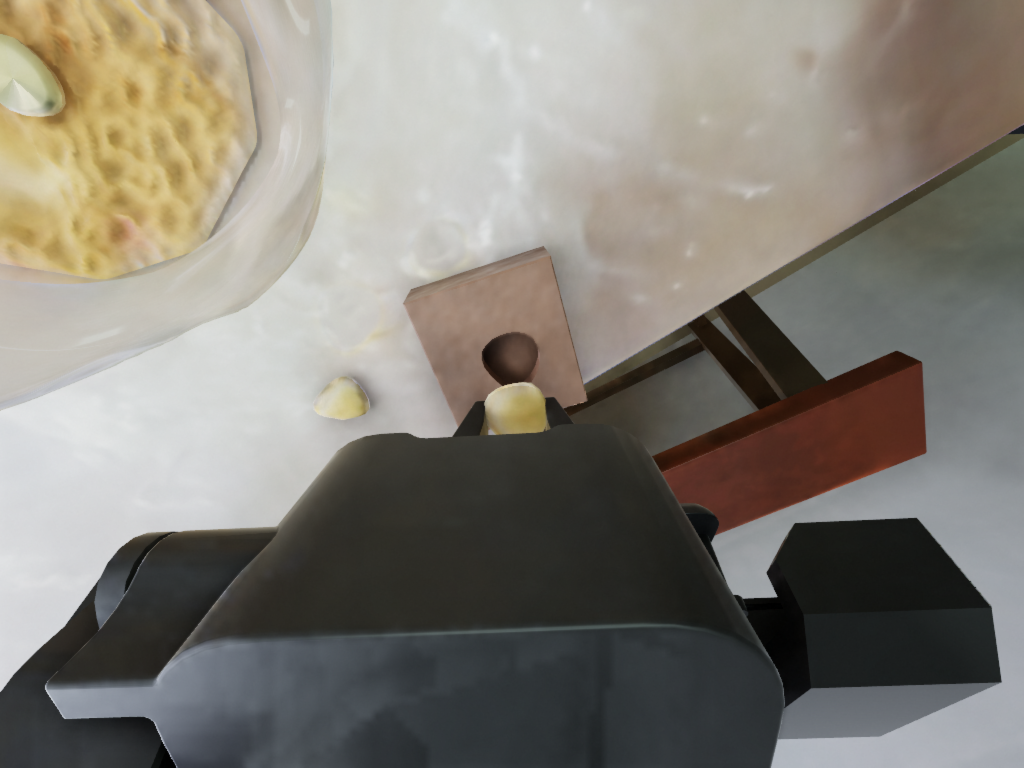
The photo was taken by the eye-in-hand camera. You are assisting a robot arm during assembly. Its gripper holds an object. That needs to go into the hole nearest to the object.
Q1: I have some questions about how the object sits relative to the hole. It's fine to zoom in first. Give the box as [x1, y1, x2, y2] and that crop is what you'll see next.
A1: [420, 320, 580, 480]
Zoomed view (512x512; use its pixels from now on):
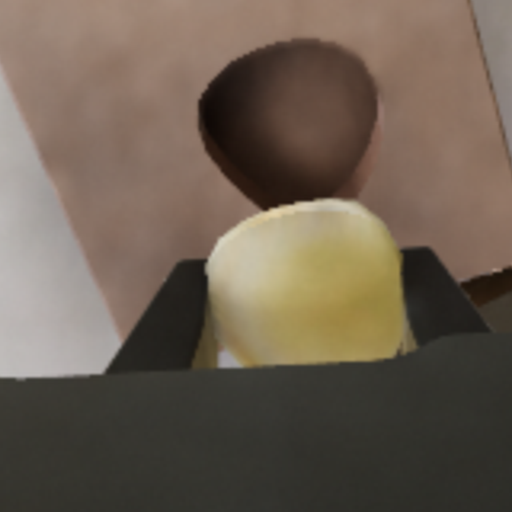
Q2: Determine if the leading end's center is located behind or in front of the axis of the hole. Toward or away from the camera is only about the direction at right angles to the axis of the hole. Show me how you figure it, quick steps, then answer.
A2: Leading end at [314, 281], hole at [297, 135]
Gap along the axis ≈ 32.7 mm
Pushed straight in, it lands at [297, 167]
Its miss has a component of 31.8 px away from the viewer
Scale that way ≈ 6.17 px/mm
Offset = 31.8 / 6.17 = 5.2 mm
Final answer: Behind
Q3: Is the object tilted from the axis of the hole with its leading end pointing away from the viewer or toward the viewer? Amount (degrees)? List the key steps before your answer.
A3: If it were straight, the object would be seen about 31° from end-on
It's seen about 35° from end-on
Its back end leans 35 - 31 = 4° away from the viewer, so its leading end points toward the viewer
Final answer: Toward, 4°
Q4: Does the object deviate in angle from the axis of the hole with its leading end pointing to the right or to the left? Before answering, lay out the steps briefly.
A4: Leading end at [314, 281]
10 mm back along its center line: [316, 329]
If it were straight, that would be at [321, 324]
The difference has a component of 5.1 px to the left
At about 8.38 px/mm, that's 5.1 / 8.38 = 0.6 mm
Its back end leans asin(0.6 / 10) = 3° that way, so its leading end points to the right
Final answer: Right
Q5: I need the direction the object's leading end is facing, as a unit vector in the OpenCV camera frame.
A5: [-0.01, -0.52, 0.85]
